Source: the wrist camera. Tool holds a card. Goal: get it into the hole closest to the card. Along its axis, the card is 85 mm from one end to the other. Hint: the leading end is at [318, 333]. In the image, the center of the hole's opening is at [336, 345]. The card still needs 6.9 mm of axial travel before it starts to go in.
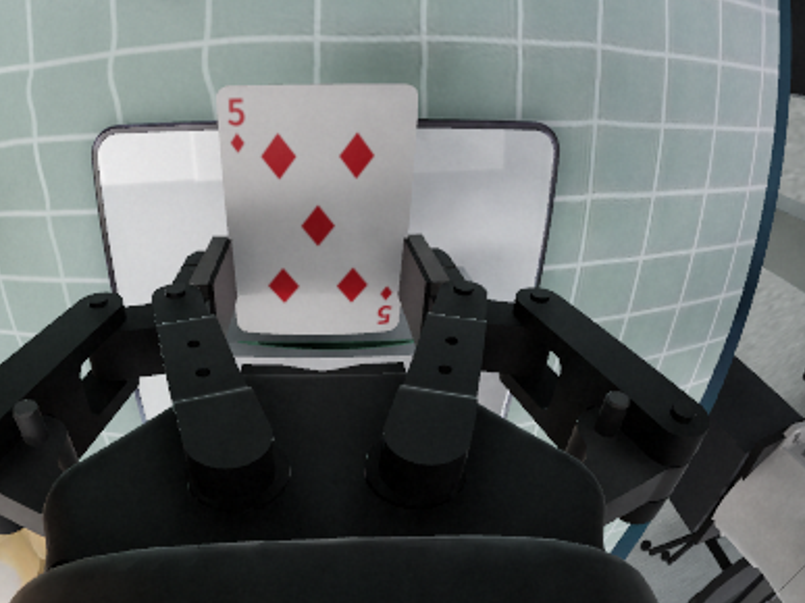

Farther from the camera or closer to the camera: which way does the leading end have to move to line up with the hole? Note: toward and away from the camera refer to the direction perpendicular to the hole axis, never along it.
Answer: Farther
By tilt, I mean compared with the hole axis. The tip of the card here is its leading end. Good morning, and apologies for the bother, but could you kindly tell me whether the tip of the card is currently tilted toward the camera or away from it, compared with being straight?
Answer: Away
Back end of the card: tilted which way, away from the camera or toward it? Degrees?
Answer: Toward the camera, 8°
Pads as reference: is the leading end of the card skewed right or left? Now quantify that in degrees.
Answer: 0°
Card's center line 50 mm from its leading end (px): [318, 202]
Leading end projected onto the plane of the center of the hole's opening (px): [318, 349]
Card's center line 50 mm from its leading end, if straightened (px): [318, 194]
